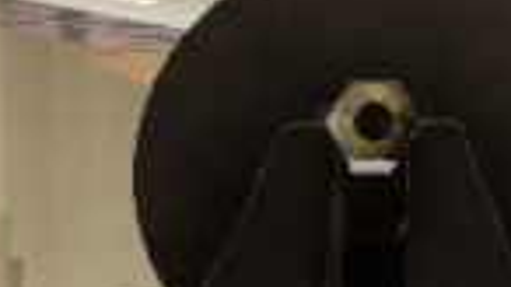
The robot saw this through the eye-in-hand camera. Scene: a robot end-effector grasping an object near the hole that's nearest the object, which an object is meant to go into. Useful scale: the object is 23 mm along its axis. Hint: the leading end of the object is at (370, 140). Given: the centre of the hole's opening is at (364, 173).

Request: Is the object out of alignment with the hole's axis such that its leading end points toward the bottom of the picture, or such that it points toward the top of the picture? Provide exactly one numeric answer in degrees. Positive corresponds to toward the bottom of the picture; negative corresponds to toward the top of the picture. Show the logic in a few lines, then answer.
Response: Leading end at (370, 140)
20 mm back along its center line: (373, 124)
If it were straight, that would be at (372, 120)
The difference has a component of 3.7 px toward the bottom of the picture
At about 14.08 px/mm, that's 3.7 / 14.08 = 0.3 mm
Its tail end leans asin(0.3 / 20) = 1° that way, so its leading end points toward the top of the picture
So: -1

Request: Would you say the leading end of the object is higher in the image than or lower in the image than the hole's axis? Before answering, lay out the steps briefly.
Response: Leading end at (370, 140), hole at (364, 173)
Gap along the axis ≈ 4.1 mm
Pushed straight in, it lands at (369, 144)
Its miss has a component of 29.1 px toward the top of the picture
Scale that way ≈ 11.4 px/mm
Offset = 29.1 / 11.4 = 2.6 mm
So: Higher

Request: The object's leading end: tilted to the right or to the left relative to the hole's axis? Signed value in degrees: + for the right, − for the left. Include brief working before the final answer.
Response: Leading end at (370, 140)
20 mm back along its center line: (373, 124)
If it were straight, that would be at (372, 120)
The difference has a component of 0.7 px to the right
At about 14.21 px/mm, that's 0.7 / 14.21 = 0.0 mm
Its tail end leans asin(0.0 / 20) = 0° that way
So: 0

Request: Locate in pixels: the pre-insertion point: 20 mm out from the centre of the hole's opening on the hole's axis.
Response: (366, 160)

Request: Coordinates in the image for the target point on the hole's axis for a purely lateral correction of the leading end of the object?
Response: (365, 170)
